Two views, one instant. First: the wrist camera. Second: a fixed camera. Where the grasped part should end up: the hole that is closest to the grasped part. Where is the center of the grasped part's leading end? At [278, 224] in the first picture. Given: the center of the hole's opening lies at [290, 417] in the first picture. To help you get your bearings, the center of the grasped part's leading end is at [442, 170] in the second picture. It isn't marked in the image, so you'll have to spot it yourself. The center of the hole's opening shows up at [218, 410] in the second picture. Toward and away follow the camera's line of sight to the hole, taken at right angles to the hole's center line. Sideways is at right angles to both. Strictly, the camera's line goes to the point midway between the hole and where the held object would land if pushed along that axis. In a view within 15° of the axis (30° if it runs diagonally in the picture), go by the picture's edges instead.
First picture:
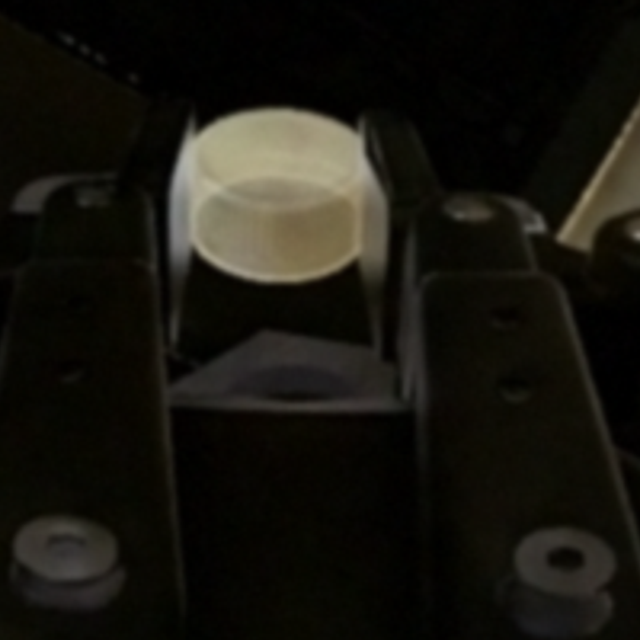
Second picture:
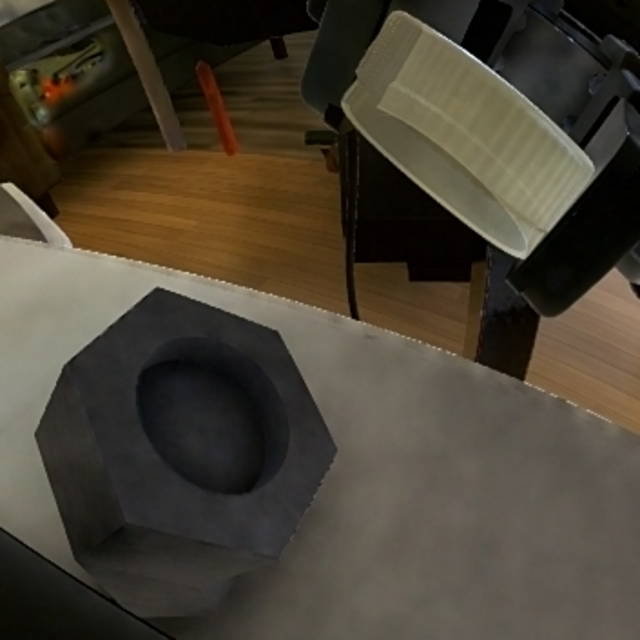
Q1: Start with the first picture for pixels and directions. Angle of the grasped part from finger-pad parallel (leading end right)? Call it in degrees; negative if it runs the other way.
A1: 1

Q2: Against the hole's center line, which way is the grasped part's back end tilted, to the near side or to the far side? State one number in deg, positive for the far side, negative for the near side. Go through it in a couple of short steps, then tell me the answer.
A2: Leading end at [278, 224]
10 mm back along its center line: [279, 169]
If it were straight, that would be at [273, 168]
The difference has a component of 1.0 px to the near side
At about 3.73 px/mm, that's 1.0 / 3.73 = 0.3 mm
Its back end leans asin(0.3 / 10) = 2° that way, so its leading end points to the far side
So: -2

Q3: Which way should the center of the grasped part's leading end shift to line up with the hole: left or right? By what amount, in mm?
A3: 0.6 mm left

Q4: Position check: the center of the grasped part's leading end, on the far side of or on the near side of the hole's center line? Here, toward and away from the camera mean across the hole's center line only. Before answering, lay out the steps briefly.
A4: The first picture: leading end at [278, 224], hole at [290, 417]
The second picture: leading end at [442, 170], hole at [218, 410]
Let g be the gap along the axis, d the offset away from the first picture's camera, and s the offset to the right in the first picture
s ≈ 0.6 mm
In the first picture it looks 28.8 mm out along the axis: 0.68 g + 0.73 d = 28.8
In the second picture it looks 37.4 mm out along the axis: 0.65 g - 0.76 d + 0.03 s = 37.4
Solving: g = 49.6 mm, d = -6.8 mm
So: near side

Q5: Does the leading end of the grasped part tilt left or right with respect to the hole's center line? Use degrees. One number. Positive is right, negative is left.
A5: -5
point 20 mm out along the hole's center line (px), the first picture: [283, 339]
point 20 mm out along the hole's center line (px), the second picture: [286, 343]
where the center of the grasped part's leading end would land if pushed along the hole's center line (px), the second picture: [239, 387]
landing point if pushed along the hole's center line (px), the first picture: [296, 444]

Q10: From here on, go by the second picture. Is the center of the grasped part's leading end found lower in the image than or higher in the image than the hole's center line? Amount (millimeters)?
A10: 0.3 mm higher
